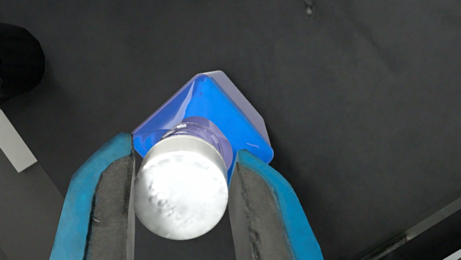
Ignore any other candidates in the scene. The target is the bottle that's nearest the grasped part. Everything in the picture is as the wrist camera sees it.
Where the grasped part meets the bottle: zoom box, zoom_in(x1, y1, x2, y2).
zoom_in(120, 100, 280, 260)
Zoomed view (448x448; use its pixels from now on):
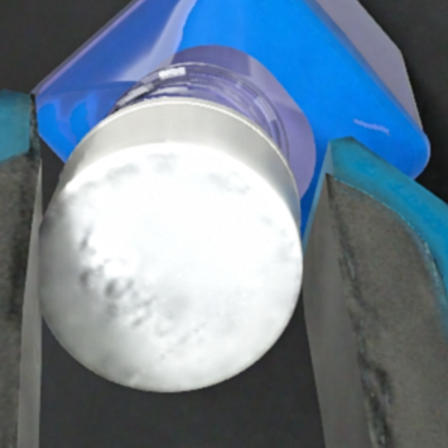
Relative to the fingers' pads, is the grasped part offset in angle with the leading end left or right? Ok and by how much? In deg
right, 5°
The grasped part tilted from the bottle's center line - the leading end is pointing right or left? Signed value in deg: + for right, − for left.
-7
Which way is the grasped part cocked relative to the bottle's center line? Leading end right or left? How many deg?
left, 7°
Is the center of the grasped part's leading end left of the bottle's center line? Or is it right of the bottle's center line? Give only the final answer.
right
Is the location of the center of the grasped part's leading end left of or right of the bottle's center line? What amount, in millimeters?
right, 4.2 mm
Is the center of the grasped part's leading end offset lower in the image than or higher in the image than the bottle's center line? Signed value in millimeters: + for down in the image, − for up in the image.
+0.4
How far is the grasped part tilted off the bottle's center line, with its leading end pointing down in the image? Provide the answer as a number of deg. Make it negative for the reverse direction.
-3
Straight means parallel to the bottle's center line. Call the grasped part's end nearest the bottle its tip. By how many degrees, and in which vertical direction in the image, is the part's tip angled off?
3° up
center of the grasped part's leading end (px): (178, 214)
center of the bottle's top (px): (173, 182)
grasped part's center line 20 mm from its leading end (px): (169, 264)
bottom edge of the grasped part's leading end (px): (181, 325)
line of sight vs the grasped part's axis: 22°
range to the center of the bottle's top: 17.9 cm
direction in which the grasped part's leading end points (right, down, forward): [-0.07, -0.24, 0.97]
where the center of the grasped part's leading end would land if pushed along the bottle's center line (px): (195, 185)
